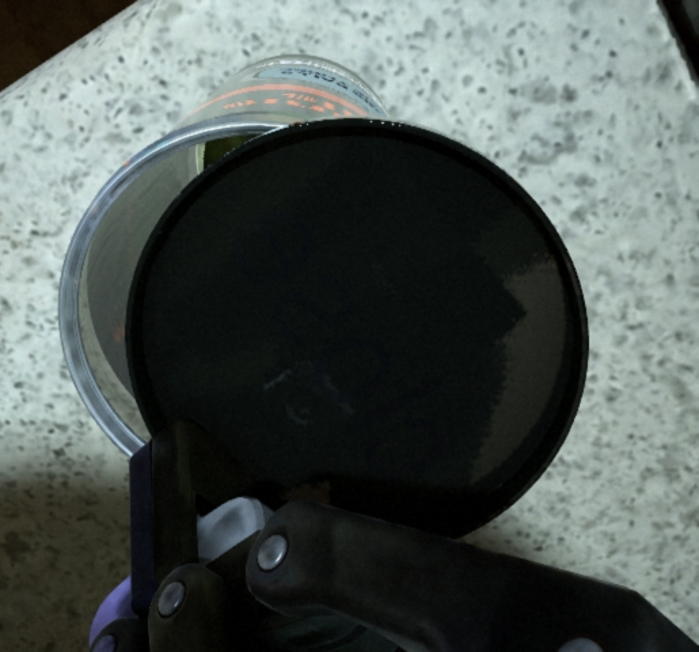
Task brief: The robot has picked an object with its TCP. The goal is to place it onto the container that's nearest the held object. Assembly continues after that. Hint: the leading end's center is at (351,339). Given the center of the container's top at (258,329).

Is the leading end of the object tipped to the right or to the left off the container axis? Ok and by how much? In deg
5° right
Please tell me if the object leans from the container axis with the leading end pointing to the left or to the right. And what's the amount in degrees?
5° right
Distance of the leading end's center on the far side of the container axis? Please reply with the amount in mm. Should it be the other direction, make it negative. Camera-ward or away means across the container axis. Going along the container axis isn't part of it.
-2.7
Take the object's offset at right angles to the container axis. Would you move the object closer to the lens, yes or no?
No
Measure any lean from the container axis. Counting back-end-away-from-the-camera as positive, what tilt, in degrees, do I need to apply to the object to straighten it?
2 degrees
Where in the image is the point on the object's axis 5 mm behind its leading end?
(350,348)
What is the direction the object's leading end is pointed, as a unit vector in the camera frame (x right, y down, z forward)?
[0.14, -0.29, 0.95]
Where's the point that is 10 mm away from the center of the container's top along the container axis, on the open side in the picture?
(254,348)
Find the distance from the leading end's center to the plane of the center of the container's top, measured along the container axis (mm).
9.1
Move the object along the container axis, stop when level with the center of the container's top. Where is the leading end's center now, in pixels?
(350,322)
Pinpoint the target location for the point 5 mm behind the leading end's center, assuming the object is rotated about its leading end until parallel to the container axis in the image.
(352,349)
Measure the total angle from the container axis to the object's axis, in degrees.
5
